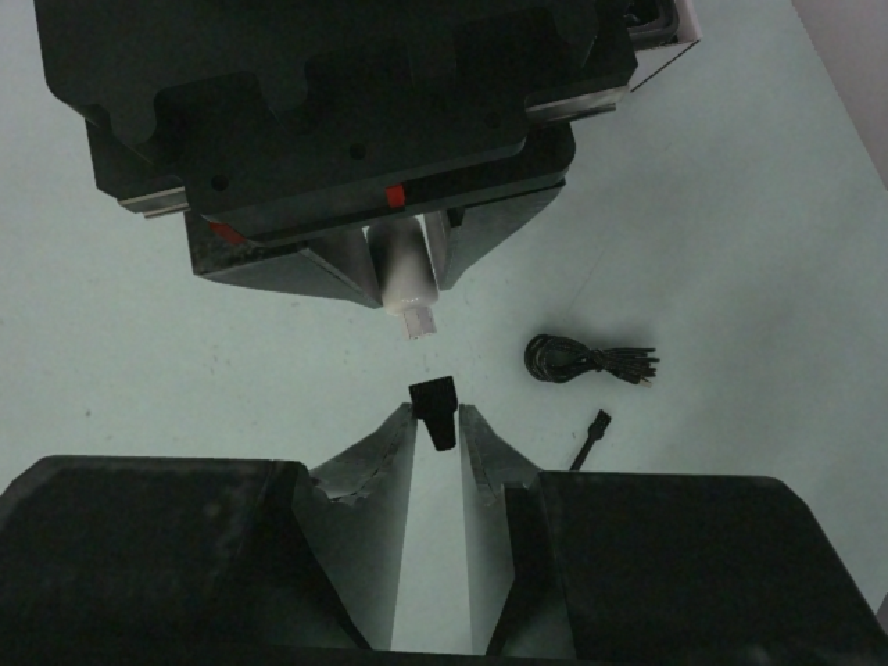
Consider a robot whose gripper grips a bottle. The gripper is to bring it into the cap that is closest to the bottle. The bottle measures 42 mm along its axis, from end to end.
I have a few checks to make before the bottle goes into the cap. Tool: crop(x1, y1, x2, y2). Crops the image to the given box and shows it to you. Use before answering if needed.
crop(330, 160, 560, 390)
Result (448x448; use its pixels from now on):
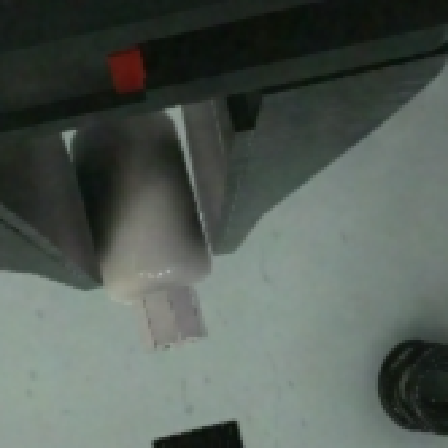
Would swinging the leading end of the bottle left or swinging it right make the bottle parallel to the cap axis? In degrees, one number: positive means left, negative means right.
+1
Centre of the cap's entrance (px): (194, 429)
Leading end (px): (176, 344)
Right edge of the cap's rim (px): (230, 420)
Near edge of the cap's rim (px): (194, 430)
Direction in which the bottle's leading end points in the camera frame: [0.25, 0.96, -0.09]
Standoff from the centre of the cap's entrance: 1.55 cm
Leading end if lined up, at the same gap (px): (174, 345)
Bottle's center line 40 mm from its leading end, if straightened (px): (126, 134)
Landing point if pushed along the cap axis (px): (196, 429)
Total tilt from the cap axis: 1°
